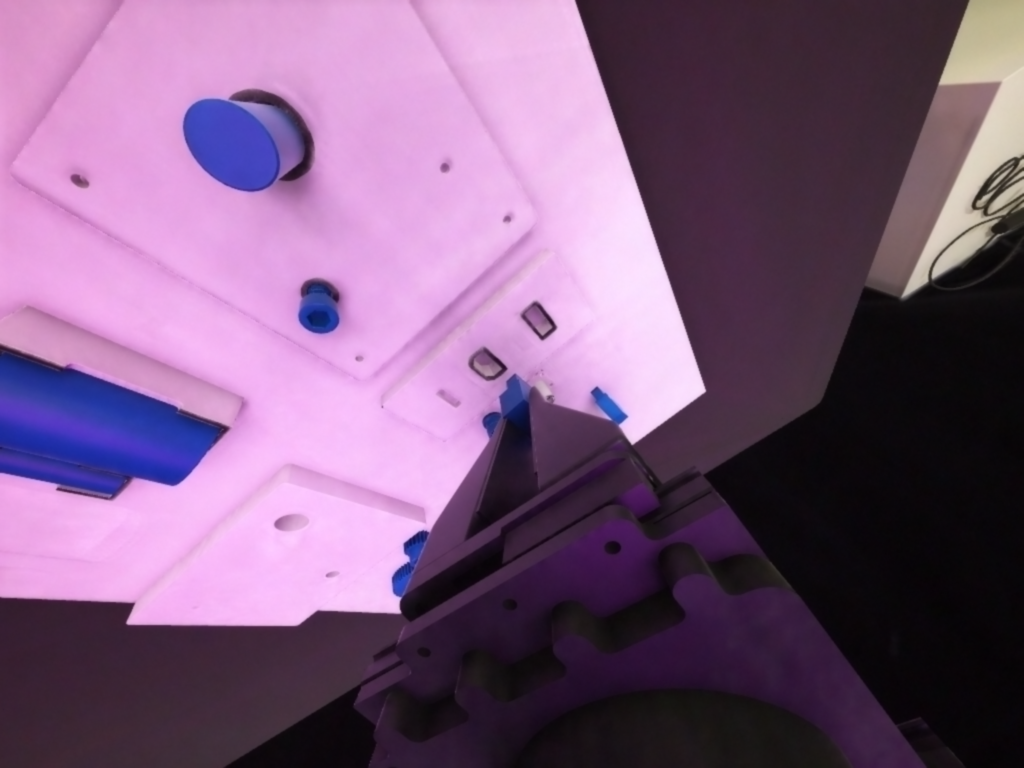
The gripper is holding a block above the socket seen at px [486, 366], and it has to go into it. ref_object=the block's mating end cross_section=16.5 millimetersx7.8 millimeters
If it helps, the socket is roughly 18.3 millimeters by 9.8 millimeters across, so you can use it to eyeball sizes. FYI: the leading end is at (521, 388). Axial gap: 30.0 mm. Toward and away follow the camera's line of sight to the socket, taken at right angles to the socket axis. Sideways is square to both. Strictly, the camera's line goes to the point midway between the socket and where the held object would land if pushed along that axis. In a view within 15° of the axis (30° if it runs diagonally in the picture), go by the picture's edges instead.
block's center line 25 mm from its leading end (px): (530, 420)
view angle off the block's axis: 33°
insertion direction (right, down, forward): [-0.34, -0.60, 0.73]
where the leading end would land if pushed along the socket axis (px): (501, 355)
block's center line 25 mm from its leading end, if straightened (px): (542, 424)
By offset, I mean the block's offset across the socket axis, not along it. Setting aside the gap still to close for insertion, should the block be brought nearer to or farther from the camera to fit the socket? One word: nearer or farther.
farther
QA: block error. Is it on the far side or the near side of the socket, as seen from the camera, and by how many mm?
Near side, 1.8 mm
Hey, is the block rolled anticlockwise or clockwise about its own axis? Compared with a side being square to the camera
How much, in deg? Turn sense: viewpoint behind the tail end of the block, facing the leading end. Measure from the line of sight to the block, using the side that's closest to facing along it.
anticlockwise, 30°
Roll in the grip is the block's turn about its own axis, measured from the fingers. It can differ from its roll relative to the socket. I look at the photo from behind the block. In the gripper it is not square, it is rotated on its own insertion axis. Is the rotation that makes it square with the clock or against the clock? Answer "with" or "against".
with
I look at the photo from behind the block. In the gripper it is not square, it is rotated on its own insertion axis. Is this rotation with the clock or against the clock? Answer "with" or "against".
against
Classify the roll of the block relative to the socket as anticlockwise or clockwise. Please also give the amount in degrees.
anticlockwise, 6°
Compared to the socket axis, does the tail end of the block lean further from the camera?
no
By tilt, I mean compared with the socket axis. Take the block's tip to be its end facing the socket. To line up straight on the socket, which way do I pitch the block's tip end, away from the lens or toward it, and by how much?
Toward the lens, 12°
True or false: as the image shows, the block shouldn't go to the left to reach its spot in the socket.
False
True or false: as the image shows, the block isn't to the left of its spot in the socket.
True
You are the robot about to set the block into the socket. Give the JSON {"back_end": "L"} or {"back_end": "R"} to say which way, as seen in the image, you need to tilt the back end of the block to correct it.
{"back_end": "R"}
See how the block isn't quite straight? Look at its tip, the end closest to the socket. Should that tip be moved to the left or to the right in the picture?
Left
